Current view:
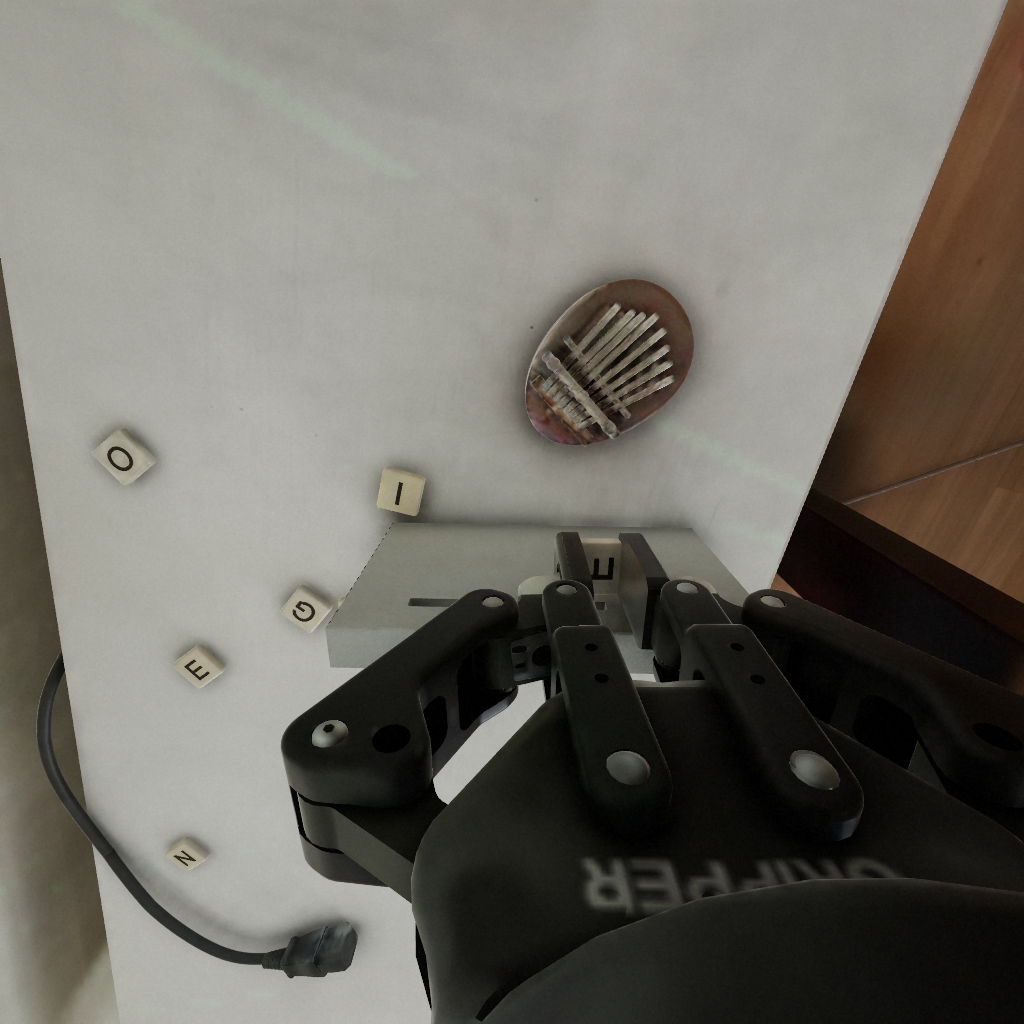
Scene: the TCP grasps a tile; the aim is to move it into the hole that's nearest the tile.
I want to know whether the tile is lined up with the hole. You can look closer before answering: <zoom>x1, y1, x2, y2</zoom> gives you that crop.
<zoom>510, 490, 690, 670</zoom>
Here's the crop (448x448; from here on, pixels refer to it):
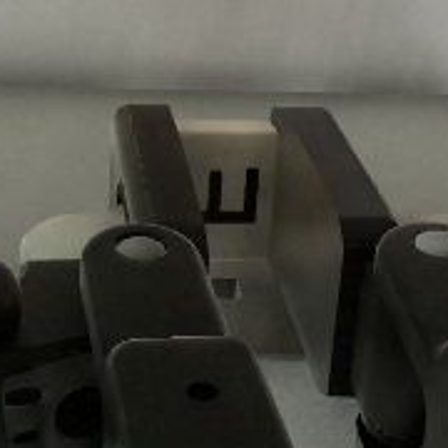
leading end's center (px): (208, 255)
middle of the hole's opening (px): (167, 287)
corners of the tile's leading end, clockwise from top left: (137, 246), (275, 247), (281, 263), (140, 263)
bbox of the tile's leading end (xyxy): [137, 246, 281, 263]
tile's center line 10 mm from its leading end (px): (212, 189)
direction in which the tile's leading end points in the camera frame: [0.00, 0.95, 0.33]
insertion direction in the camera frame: [-0.02, 0.94, 0.34]
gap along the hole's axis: 3.4 mm
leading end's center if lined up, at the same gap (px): (169, 265)
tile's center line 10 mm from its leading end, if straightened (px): (214, 189)
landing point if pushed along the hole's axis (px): (206, 277)
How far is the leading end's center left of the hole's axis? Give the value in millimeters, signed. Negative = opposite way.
-5.2
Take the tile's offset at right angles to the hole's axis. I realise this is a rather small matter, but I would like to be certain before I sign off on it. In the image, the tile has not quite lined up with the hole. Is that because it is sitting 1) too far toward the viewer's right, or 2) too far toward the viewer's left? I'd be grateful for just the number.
1
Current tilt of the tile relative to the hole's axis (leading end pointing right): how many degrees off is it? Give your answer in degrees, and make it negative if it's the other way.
+1
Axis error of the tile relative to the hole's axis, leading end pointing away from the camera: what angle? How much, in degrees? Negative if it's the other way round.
-1
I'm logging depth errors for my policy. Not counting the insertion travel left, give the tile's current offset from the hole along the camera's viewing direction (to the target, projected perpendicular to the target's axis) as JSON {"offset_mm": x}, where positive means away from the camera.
{"offset_mm": 3.9}
